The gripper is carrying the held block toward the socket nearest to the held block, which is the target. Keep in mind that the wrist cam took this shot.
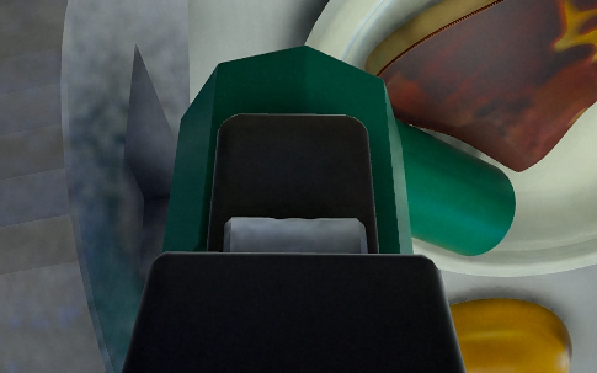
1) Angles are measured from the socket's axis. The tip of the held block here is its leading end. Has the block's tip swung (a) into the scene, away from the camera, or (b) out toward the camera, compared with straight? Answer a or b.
a
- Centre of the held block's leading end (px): [184, 230]
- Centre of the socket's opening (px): [162, 206]
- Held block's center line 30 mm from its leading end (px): [355, 201]
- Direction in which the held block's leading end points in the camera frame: [-0.96, 0.20, 0.21]
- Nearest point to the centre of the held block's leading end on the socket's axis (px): [180, 203]
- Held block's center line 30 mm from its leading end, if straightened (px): [356, 200]
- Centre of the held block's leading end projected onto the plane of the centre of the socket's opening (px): [167, 233]
